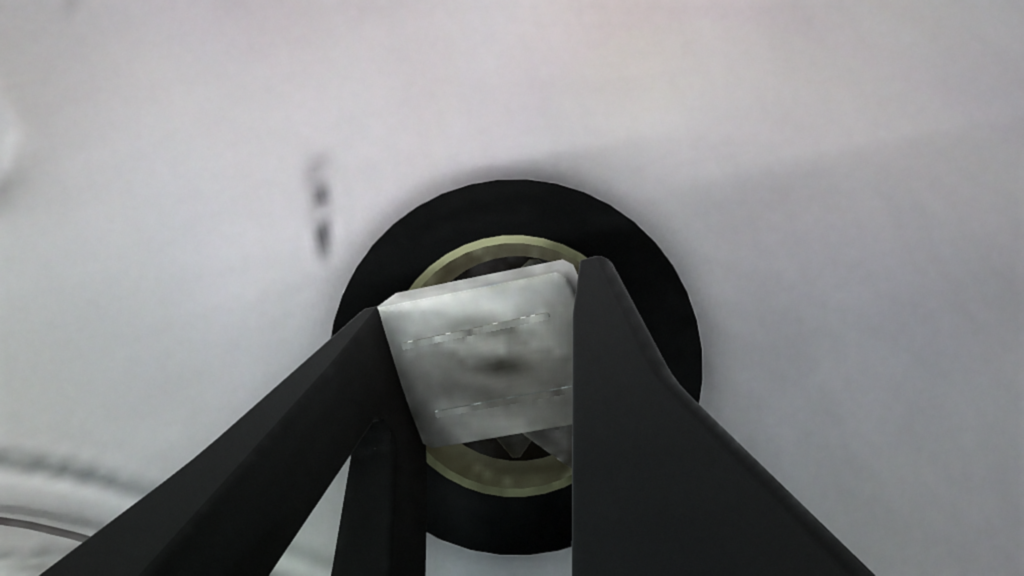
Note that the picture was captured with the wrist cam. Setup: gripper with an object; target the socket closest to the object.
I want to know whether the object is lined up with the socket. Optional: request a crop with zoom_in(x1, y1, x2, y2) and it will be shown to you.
zoom_in(280, 0, 840, 560)
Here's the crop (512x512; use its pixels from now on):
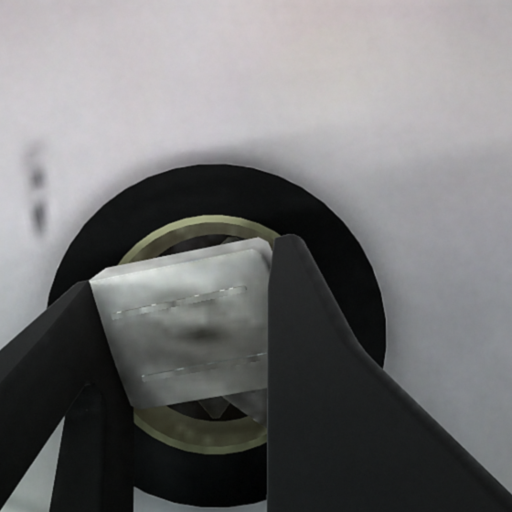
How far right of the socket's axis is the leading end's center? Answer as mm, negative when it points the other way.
-0.5
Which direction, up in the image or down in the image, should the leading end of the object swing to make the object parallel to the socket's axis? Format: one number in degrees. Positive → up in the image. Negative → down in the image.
-16.7
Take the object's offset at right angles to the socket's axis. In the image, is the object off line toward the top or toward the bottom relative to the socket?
Toward the top
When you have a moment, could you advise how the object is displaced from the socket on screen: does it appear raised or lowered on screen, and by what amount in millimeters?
Raised, 3.8 mm
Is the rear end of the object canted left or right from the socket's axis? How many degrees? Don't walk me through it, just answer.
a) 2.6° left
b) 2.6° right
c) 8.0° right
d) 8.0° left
d
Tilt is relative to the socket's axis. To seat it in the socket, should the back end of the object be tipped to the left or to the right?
right
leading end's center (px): (208, 312)
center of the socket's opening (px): (213, 333)
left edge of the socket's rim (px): (101, 333)
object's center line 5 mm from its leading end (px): (202, 323)
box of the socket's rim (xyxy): [103, 222, 325, 446]
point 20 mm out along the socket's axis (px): (208, 343)
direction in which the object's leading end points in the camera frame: [0.17, -0.24, 0.95]
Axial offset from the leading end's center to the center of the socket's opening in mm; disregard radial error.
Can't tell exactly from nearly end-on: probably 2 to 14 mm. A look from the side would settle it.
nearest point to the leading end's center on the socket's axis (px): (211, 337)
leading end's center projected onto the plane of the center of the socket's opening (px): (210, 310)
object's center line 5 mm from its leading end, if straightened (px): (207, 313)
